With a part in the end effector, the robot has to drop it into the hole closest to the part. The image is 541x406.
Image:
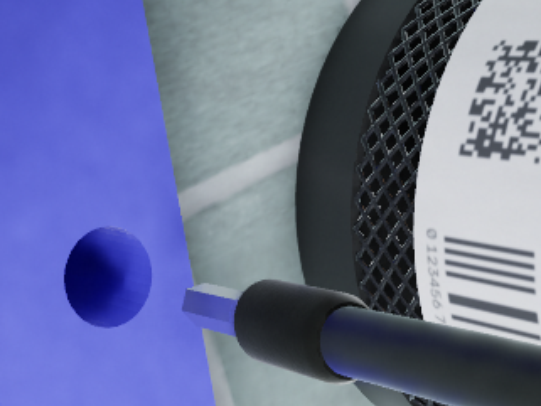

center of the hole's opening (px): (109, 277)
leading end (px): (197, 303)
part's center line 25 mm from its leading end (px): (314, 329)
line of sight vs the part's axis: 25°
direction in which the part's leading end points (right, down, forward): [-0.54, -0.12, 0.83]
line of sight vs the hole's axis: 31°
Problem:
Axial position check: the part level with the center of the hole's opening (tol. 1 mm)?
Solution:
no
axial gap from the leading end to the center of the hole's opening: 9.4 mm
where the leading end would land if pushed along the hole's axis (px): (148, 290)
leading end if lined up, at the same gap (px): (156, 290)
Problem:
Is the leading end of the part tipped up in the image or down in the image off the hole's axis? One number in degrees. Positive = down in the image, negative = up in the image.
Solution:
1
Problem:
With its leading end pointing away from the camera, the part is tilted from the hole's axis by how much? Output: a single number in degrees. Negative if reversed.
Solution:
10
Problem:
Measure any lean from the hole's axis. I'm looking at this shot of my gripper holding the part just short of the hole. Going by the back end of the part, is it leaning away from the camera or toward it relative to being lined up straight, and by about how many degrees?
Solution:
Toward the camera, 10°
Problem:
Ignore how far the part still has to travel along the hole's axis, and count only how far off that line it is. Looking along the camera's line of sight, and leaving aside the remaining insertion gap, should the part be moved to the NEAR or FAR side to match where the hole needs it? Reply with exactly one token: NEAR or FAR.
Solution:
NEAR
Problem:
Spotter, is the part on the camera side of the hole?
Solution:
No
